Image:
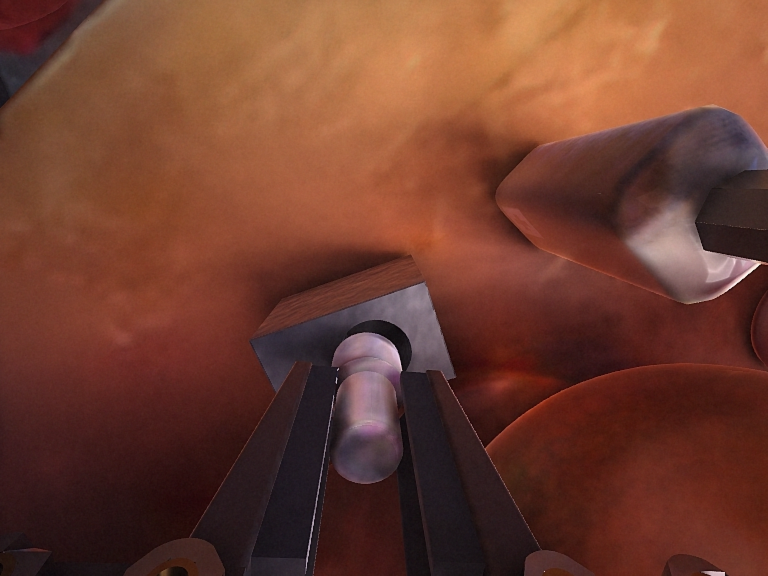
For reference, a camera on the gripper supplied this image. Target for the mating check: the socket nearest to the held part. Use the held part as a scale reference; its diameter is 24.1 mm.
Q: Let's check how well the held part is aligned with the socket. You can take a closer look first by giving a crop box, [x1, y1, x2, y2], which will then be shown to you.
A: [280, 260, 480, 460]
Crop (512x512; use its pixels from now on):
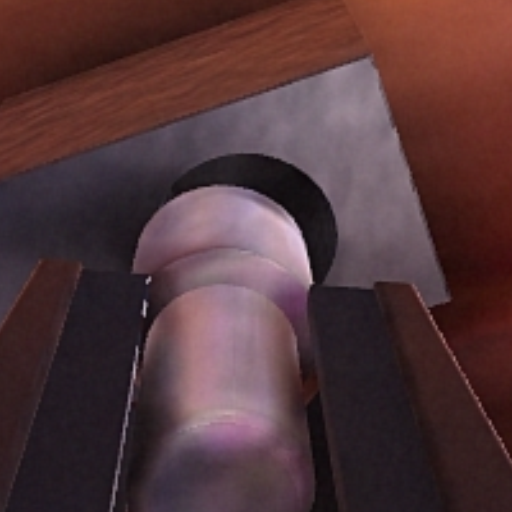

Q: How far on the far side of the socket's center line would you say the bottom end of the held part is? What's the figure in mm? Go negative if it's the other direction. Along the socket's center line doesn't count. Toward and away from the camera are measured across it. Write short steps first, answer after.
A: Leading end at [221, 262], socket at [244, 239]
Gap along the axis ≈ 5.4 mm
Pushed straight in, it lands at [222, 244]
Its miss has a component of 4.4 px further from the camera
Scale that way ≈ 6.16 px/mm
Offset = 4.4 / 6.16 = 0.7 mm
So: 0.7

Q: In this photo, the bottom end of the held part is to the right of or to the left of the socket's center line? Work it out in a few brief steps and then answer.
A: Leading end at [221, 262], socket at [244, 239]
Gap along the axis ≈ 5.4 mm
Pushed straight in, it lands at [222, 244]
Its miss has a component of 22.7 px to the left
Scale that way ≈ 6.81 px/mm
Offset = 22.7 / 6.81 = 3.3 mm
So: Left
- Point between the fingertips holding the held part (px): [221, 371]
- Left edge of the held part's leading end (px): [135, 262]
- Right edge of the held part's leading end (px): [306, 261]
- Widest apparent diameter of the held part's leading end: 171 px
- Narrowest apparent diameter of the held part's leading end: 153 px
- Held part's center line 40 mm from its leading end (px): [221, 457]
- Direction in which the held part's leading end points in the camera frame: [-0.05, -0.27, 0.96]
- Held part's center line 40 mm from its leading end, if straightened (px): [213, 461]
